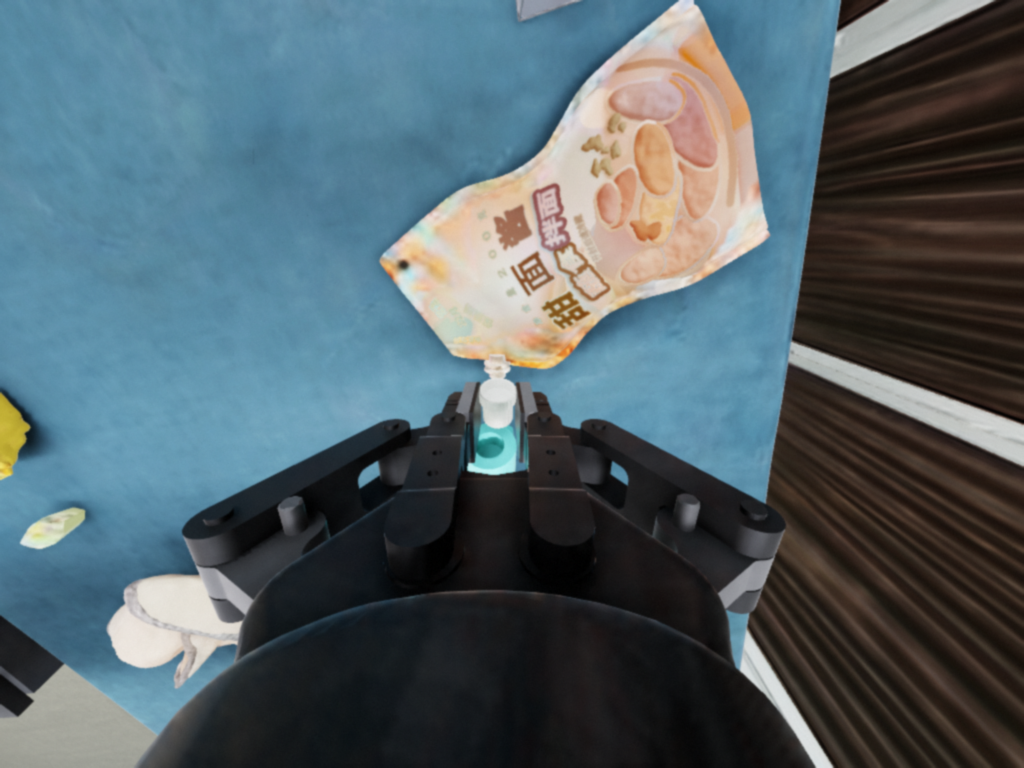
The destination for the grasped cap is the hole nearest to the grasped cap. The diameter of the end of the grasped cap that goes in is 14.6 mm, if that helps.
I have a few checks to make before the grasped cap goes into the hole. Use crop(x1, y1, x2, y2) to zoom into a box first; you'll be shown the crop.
crop(450, 370, 560, 480)
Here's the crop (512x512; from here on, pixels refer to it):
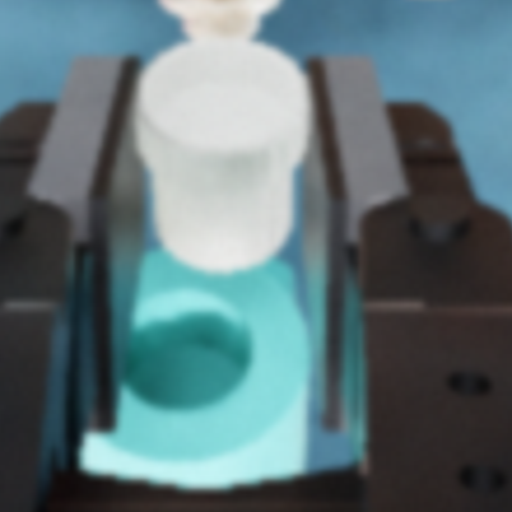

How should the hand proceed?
Tilt the grasped cap's rear end 5° nearer to the camera, pivoting on its leading end. Shift the grasped cap 5 mm to the left and 8 mm nearer to the camera. Then slide it straight in.
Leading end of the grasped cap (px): [223, 222]
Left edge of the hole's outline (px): [112, 352]
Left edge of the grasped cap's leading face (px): [154, 224]
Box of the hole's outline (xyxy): [112, 290, 253, 411]
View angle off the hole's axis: 32°
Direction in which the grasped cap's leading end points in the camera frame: [-0.02, 0.74, 0.67]
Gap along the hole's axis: 11 mm
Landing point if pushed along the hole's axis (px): [224, 283]
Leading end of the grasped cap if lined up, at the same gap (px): [179, 289]
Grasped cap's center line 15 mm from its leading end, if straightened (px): [221, 131]
